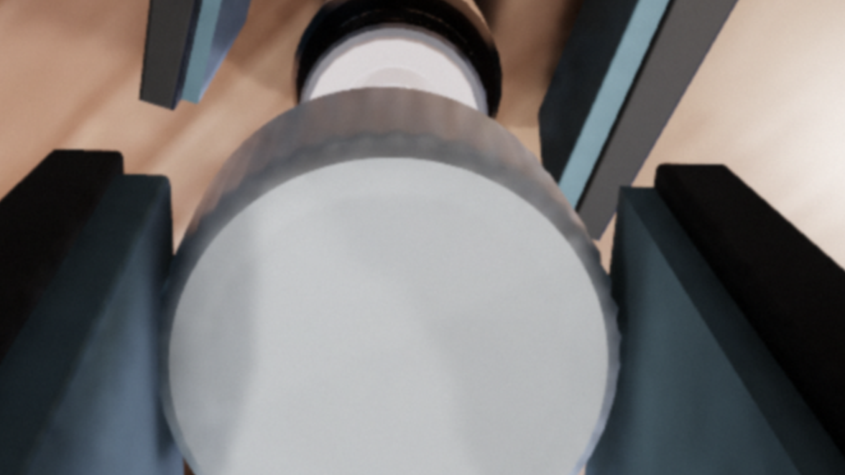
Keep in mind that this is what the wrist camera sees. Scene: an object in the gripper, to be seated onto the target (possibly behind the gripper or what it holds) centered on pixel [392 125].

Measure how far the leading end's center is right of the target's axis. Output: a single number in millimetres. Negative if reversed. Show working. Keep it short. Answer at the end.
Leading end at x=381, y=279, target at x=392, y=125
Gap along the axis ≈ 33.6 mm
Pushed straight on, it lands at x=392, y=161
Its miss has a component of 0.3 px right
Scale that way ≈ 10.13 px/mm
Offset = 0.3 / 10.13 = 0.0 mm
=> 0.0
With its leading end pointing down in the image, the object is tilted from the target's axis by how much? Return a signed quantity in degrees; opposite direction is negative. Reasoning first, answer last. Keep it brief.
Leading end at x=381, y=279
10 mm back along its center line: x=385, y=332
If it were straight, that would be at x=376, y=335
The difference has a component of 3.8 px up in the image
At about 15.16 px/mm, that's 3.8 / 15.16 = 0.3 mm
Its back end leans asin(0.3 / 10) = 2° that way, so its leading end points down in the image
=> 2
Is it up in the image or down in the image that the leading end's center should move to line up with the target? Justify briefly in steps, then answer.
Leading end at x=381, y=279, target at x=392, y=125
Gap along the axis ≈ 33.6 mm
Pushed straight on, it lands at x=392, y=161
Its miss has a component of 35.9 px down in the image
Scale that way ≈ 9.89 px/mm
Offset = 35.9 / 9.89 = 3.6 mm
=> up
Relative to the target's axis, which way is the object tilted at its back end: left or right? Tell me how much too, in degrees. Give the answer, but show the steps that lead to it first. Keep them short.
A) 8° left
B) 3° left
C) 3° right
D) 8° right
Leading end at x=381, y=279
10 mm back along its center line: x=385, y=332
If it were straight, that would be at x=376, y=335
The difference has a component of 9.2 px right
At about 16.39 px/mm, that's 9.2 / 16.39 = 0.6 mm
Its back end leans asin(0.6 / 10) = 3° that way, so its leading end points left
=> C
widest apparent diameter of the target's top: 174 px
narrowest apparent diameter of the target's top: 168 px
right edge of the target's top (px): x=479, y=126
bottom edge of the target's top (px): x=391, y=209
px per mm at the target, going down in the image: 10.0
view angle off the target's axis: 12°
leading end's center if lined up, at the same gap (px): x=381, y=229
